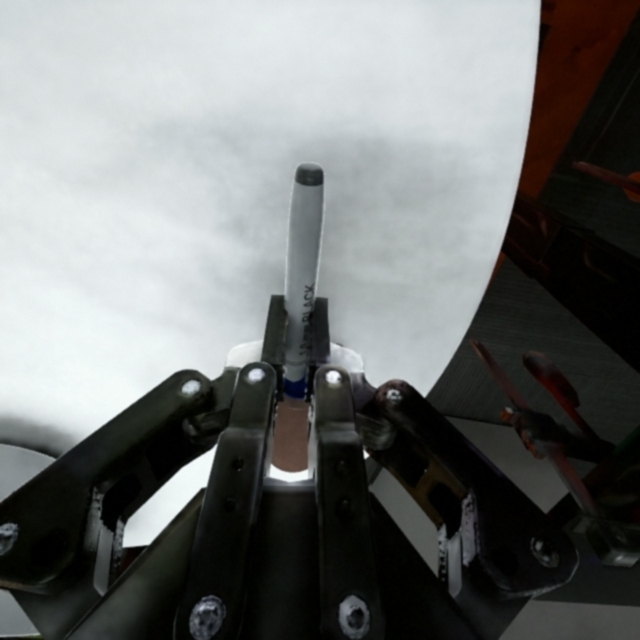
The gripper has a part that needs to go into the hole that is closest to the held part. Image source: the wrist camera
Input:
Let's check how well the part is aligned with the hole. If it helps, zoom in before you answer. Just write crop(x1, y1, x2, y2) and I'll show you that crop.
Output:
crop(220, 300, 340, 420)
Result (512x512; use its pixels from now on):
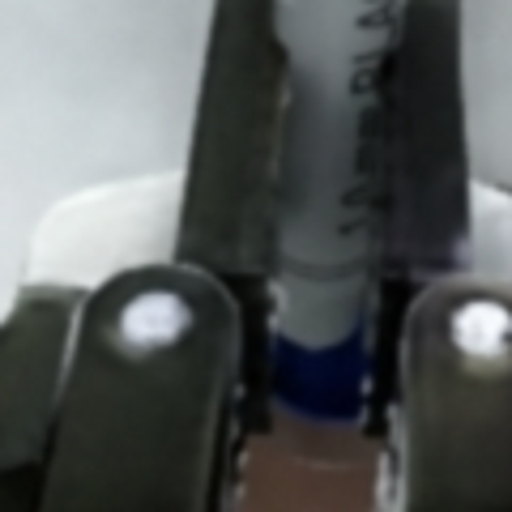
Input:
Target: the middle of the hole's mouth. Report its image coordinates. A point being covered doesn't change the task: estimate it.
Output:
[339, 358]
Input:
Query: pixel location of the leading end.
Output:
[313, 346]
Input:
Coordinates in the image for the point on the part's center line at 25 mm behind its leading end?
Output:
[325, 201]
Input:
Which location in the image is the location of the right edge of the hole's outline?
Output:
[418, 365]
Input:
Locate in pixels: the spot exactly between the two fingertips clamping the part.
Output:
[334, 56]
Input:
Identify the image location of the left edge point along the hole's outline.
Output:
[259, 351]
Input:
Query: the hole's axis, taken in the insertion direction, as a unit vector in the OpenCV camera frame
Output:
[-0.11, 0.82, 0.56]
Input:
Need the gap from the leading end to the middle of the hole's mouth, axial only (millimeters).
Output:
2
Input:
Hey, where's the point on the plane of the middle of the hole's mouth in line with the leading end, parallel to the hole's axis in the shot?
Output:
[312, 357]
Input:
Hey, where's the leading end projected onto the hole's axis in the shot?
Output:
[340, 346]
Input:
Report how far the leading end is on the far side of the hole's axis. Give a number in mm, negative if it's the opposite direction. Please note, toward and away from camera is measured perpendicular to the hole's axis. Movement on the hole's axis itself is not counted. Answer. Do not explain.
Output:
0
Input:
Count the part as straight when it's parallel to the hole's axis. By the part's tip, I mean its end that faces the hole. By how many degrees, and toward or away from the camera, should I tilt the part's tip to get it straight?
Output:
11 degrees, toward the camera.
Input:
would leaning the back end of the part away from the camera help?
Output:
yes
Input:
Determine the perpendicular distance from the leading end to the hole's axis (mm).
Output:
3
